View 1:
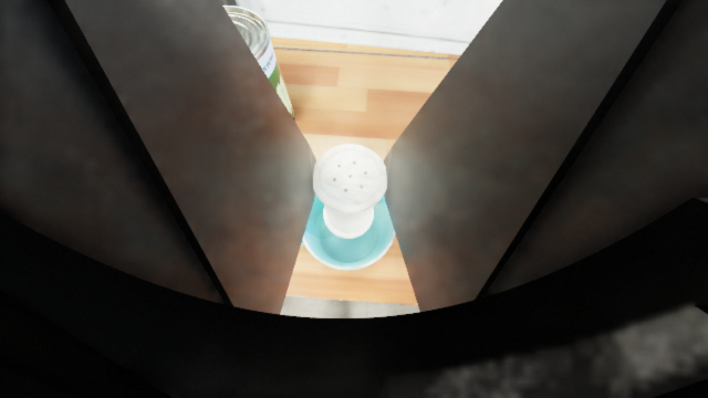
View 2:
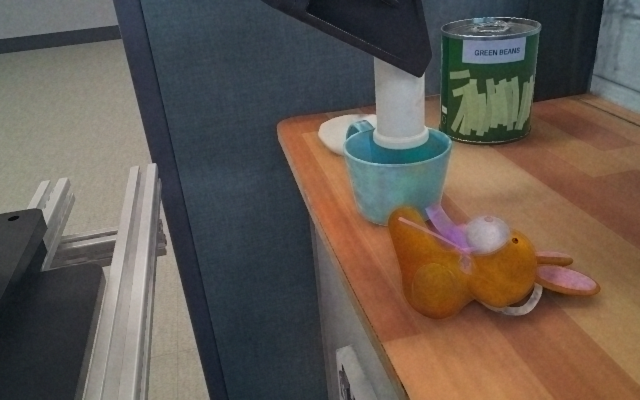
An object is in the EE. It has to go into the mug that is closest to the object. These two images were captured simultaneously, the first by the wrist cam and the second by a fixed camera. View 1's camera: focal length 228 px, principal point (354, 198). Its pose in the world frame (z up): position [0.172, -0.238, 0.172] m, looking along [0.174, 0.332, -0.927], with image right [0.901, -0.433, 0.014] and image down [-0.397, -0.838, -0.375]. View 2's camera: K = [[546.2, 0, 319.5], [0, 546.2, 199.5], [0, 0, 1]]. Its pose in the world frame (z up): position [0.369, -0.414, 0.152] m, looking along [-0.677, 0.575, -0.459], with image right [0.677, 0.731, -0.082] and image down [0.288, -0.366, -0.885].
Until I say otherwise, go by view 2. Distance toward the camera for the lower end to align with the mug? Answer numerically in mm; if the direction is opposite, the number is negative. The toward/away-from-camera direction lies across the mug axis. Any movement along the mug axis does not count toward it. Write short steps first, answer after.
View 2: lower end at (400, 139), mug at (396, 143)
View 1: lower end at (348, 214), mug at (348, 219)
Let g be the gap along the axis, d the offset away from view 2's camera, and s the offset to the right in view 2
s ≈ 2.2 mm
In view 2 it looks 2.2 mm out along the axis: 0.93 g + 0.37 d = 2.2
In view 1 it looks 0.3 mm across the axis (right is positive): -0.9 d + 0.44 s = 0.3
Solving: g = 2.1 mm, d = 0.7 mm
So: 0.7

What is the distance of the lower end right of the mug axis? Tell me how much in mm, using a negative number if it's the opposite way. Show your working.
Lower end at (400, 139), mug at (396, 143)
Gap along the axis ≈ 2.0 mm
Pushed straight in, it lands at (400, 142)
Its miss has a component of 4.2 px right
Scale that way ≈ 1.86 px/mm
Offset = 4.2 / 1.86 = 2.3 mm
So: 2.3

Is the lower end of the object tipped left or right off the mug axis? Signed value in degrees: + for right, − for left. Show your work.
Lower end at (400, 139)
30 mm back along its center line: (399, 85)
If it were straight, that would be at (399, 84)
The difference has a component of 0.3 px left
At about 1.96 px/mm, that's 0.3 / 1.96 = 0.2 mm
Its top leans asin(0.2 / 30) = 0° that way
So: 0

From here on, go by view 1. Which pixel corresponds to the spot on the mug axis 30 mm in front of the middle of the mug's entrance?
(347, 200)

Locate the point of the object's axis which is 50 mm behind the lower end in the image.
(350, 176)

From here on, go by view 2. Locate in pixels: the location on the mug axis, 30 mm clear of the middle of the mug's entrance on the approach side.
(395, 89)

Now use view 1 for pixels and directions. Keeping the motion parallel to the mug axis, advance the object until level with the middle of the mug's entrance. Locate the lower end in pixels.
(348, 215)

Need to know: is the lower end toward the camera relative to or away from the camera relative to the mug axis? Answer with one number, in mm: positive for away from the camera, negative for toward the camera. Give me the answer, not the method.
2.3

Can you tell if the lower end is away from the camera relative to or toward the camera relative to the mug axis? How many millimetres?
away, 2.3 mm
